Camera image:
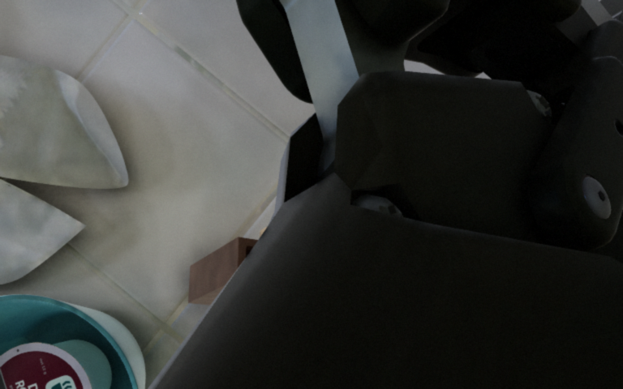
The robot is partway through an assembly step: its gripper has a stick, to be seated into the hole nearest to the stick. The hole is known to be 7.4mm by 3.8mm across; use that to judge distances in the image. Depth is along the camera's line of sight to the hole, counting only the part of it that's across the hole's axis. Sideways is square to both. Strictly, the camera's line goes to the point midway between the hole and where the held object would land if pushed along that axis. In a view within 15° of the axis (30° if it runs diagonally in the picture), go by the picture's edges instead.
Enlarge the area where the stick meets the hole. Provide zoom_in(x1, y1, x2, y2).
zoom_in(200, 210, 300, 310)
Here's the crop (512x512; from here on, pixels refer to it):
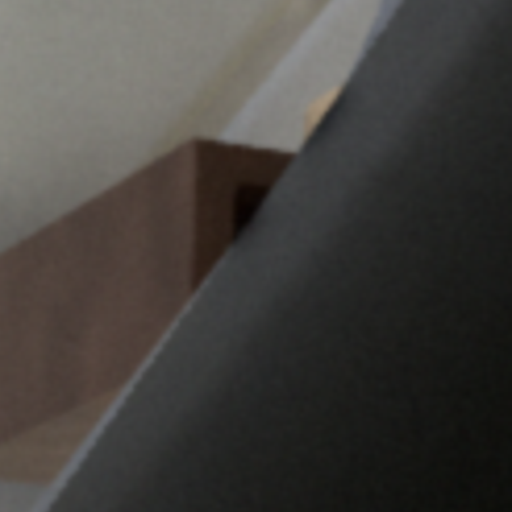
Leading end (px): (310, 133)
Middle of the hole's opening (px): (255, 229)
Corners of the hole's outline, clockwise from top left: (235, 181), (277, 188), (276, 276), (232, 270)
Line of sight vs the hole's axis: 30°
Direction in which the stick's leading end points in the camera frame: [-0.61, 0.36, 0.71]
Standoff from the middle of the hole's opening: 7 mm
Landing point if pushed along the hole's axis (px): (271, 155)
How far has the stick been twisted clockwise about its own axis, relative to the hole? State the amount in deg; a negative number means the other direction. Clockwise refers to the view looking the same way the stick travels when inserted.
5
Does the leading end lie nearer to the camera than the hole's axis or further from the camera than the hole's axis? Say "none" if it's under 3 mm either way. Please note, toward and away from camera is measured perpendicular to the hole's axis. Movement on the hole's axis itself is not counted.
Further
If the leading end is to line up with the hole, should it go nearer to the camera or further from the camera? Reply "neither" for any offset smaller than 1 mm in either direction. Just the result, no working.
Nearer
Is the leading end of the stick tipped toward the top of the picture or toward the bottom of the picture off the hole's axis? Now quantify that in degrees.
Unclear from this view: probably between 8° up and 26° down. I'd look again from closer, or from another side.
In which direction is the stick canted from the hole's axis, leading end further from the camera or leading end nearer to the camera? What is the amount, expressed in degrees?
Can't tell exactly from this view: somewhere between 28° nearer and 5° further. I'd look again from closer, or from another side.
